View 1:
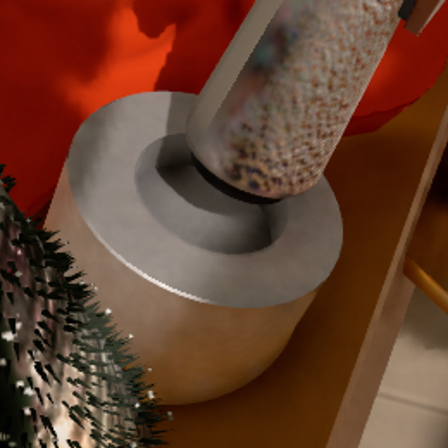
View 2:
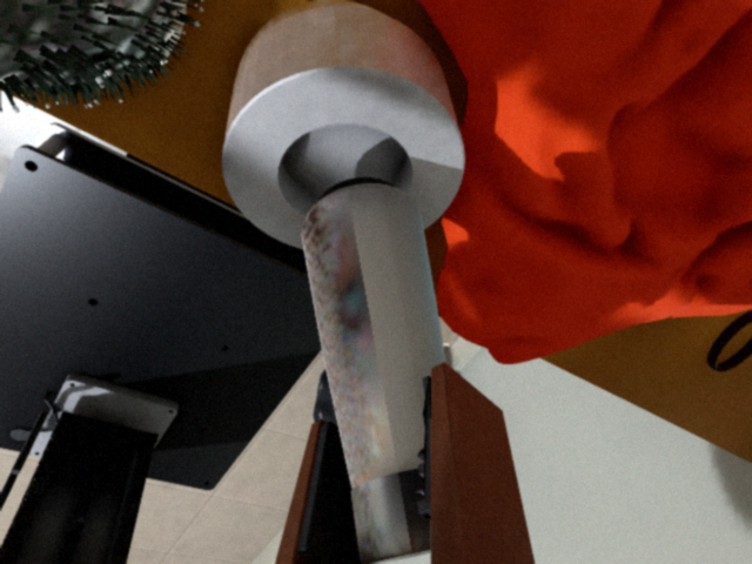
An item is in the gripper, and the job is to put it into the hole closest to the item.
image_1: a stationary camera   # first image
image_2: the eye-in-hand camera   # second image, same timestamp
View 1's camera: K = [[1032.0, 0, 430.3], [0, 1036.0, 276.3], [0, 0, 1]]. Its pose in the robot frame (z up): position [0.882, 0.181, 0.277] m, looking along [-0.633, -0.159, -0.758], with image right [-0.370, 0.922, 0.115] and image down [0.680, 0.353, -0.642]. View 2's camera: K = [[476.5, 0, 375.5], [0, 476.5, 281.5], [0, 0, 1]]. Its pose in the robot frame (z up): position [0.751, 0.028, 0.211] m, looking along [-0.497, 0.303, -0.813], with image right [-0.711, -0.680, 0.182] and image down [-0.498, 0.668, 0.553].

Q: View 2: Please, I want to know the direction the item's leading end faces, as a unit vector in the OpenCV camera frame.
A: [-0.16, -0.86, 0.49]
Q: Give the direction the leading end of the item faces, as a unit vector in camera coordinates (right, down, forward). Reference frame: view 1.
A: [-0.50, 0.67, 0.55]
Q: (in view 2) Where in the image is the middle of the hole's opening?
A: [346, 180]
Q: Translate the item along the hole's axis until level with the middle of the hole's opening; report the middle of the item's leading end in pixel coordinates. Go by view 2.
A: [357, 196]
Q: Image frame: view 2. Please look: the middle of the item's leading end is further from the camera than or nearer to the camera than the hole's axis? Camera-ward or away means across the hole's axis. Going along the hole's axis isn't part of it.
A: further
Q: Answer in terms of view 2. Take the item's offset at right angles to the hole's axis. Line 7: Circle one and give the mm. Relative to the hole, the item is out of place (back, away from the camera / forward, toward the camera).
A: Back, away from the camera, 8.0 mm
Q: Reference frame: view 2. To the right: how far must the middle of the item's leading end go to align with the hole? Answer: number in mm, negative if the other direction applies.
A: -3.7
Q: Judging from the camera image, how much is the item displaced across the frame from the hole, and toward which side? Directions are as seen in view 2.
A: 3.7 mm toward the right
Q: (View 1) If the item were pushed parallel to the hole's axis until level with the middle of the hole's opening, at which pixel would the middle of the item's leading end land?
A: [234, 182]
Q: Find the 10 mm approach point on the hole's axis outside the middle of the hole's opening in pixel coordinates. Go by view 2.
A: [347, 200]
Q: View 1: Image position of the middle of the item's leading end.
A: [241, 169]
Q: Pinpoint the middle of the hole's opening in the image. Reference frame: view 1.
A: [213, 191]
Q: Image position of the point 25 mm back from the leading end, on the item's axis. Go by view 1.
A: [275, 107]
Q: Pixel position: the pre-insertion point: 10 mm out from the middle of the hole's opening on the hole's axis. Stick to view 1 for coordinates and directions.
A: [224, 169]
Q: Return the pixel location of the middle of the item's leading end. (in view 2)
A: [358, 207]
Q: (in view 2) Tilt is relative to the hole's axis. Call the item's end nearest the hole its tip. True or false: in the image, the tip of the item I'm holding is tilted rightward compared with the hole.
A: False
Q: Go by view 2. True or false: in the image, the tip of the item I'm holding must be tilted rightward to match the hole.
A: True
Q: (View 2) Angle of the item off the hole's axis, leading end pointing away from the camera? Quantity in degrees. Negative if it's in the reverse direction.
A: -6
